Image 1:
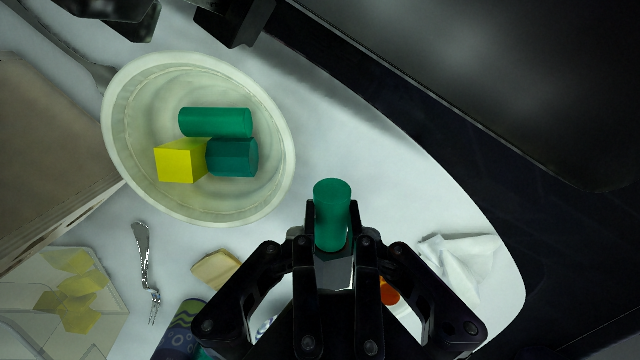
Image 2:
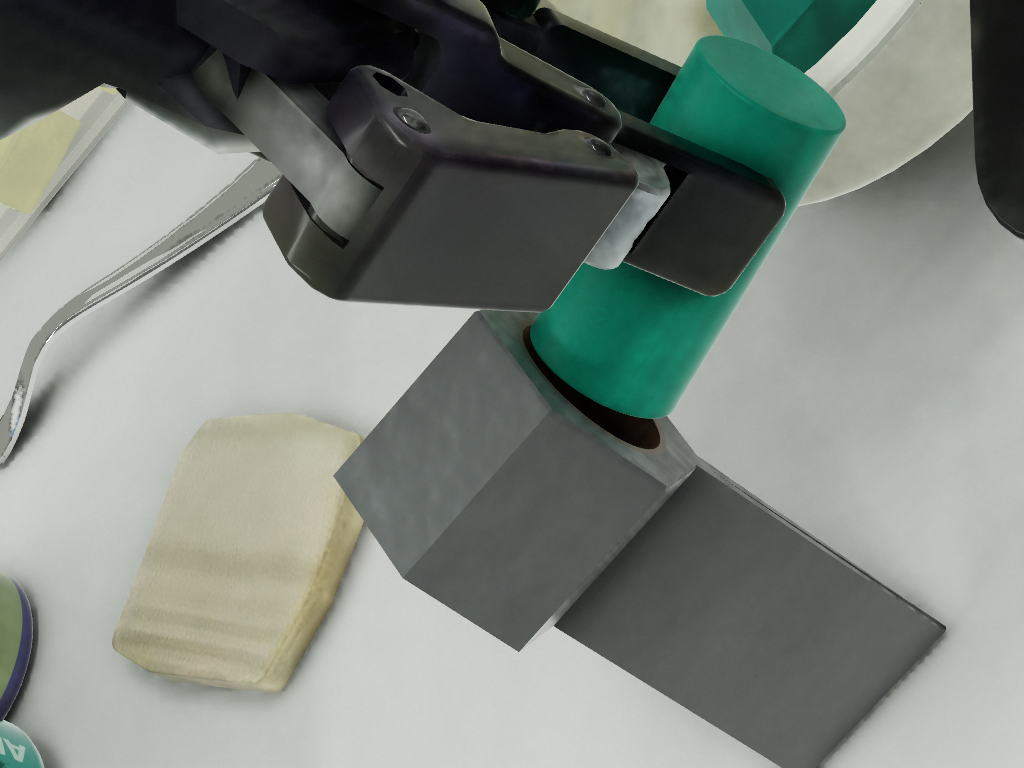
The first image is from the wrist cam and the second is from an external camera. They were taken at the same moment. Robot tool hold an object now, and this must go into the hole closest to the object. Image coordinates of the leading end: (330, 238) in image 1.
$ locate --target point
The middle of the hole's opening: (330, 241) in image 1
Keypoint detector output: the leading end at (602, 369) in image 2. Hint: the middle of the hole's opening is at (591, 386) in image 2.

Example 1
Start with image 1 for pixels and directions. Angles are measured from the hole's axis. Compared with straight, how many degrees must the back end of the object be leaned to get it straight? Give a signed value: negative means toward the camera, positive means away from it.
+12°
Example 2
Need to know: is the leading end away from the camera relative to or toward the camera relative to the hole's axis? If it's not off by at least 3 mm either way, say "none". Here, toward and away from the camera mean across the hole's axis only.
none
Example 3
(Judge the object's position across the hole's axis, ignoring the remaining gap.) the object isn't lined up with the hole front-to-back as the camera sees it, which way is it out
forward, toward the camera
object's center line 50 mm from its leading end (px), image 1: (331, 199)
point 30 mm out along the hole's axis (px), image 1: (331, 214)
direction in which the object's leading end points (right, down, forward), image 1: [0.00, 0.76, 0.65]
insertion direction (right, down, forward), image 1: [-0.01, 0.88, 0.48]
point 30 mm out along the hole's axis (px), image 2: (704, 258)
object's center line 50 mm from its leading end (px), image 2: (744, 129)
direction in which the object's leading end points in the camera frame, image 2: [-0.46, 0.79, 0.40]
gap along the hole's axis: 3.6 mm
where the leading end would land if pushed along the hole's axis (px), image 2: (588, 384)
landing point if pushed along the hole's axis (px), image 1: (329, 241)
